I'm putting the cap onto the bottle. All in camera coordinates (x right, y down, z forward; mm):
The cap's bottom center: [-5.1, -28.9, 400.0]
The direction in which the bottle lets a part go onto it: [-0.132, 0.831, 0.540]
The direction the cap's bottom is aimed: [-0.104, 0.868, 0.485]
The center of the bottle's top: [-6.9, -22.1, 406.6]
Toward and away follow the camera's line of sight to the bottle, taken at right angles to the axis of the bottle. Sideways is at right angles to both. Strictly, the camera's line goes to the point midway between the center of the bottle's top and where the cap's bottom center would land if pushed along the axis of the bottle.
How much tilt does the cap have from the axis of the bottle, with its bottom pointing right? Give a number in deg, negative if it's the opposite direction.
2
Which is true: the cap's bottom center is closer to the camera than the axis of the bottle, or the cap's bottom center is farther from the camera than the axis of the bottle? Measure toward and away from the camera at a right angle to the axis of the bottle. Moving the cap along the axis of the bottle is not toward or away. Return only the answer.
Closer
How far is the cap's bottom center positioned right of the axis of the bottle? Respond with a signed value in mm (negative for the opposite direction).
0.6
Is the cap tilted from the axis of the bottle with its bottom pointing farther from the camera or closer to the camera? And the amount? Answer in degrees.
Closer, 4°
